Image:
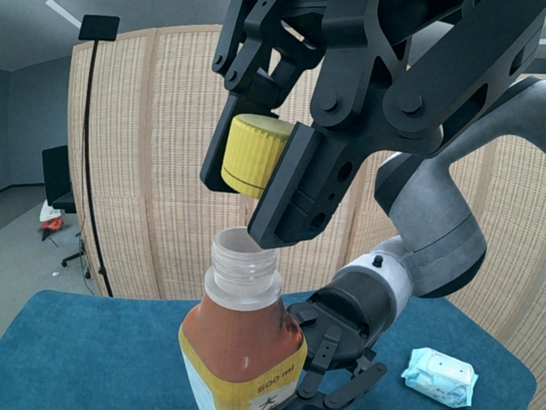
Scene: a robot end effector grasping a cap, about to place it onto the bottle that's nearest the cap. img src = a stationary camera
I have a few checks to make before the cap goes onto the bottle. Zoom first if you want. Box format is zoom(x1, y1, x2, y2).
zoom(140, 70, 380, 310)
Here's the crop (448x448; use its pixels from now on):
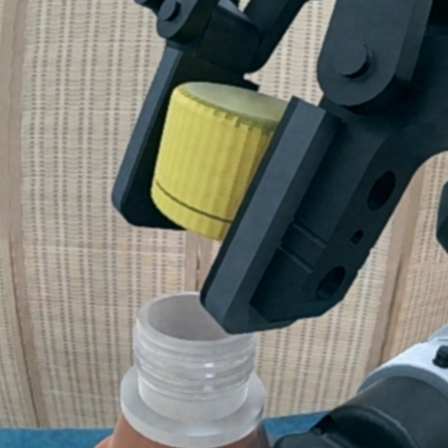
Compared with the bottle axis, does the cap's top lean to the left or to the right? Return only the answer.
Right
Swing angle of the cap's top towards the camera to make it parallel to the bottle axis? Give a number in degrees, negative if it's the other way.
-12
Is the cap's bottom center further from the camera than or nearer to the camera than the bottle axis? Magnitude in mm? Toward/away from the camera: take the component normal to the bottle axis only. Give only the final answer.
0.9 mm further
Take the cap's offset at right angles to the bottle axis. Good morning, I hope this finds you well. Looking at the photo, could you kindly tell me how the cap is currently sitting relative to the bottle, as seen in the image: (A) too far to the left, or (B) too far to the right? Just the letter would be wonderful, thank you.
B
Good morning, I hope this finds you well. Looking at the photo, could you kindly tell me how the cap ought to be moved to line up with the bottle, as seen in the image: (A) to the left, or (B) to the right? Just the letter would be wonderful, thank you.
A
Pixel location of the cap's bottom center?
x=229, y=207
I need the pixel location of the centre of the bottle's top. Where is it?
x=196, y=315
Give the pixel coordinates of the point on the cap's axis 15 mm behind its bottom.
x=248, y=135
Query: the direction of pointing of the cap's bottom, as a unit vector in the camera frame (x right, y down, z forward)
[-0.26, 0.84, 0.47]
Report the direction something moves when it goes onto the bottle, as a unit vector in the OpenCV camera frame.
[-0.09, 0.95, 0.30]
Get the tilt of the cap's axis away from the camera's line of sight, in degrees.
67
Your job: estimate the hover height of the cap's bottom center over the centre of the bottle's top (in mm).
23.3
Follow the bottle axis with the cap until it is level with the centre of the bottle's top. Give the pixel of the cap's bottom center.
x=220, y=315
